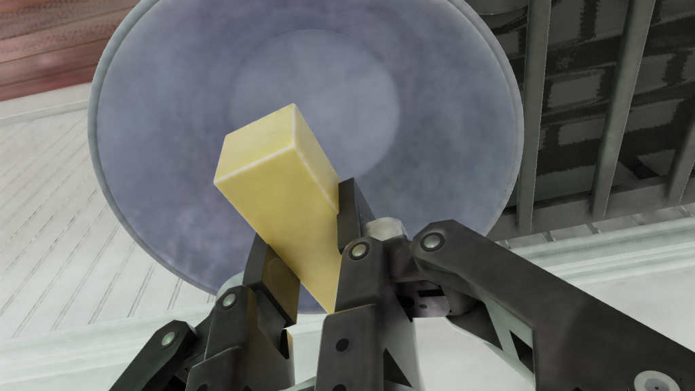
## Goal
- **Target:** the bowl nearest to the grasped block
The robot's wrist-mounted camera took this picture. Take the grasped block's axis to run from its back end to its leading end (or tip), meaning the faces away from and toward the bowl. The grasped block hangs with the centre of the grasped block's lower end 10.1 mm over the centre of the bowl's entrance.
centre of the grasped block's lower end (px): [315, 201]
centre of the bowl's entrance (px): [315, 185]
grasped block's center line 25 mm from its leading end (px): [318, 247]
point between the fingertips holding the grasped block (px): [318, 215]
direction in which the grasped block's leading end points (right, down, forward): [-0.11, -0.63, 0.77]
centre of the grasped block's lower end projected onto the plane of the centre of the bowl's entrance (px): [315, 186]
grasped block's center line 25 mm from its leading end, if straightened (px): [314, 246]
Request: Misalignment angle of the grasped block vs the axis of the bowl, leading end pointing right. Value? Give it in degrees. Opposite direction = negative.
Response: -3.4
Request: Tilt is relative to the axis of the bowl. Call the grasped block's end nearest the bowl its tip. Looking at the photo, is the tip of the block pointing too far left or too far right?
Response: It's pointing too far left.
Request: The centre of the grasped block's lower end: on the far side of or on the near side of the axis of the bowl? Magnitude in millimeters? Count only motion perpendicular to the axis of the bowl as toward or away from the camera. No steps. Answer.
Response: 0 mm
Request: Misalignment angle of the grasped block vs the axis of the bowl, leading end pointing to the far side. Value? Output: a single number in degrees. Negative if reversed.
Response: -1.5
